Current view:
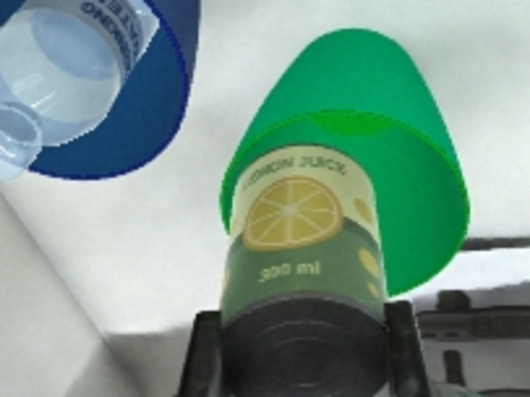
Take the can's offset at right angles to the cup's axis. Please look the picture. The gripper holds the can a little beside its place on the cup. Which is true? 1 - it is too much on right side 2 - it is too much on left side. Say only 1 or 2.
2
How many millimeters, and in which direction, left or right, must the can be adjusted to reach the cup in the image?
12.6 mm, right
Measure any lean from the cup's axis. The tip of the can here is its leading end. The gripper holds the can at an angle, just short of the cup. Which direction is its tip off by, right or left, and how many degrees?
Left, 6 degrees
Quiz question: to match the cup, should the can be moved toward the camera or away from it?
Away from it
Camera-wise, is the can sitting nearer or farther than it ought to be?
nearer
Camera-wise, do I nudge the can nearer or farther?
farther
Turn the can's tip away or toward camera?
toward
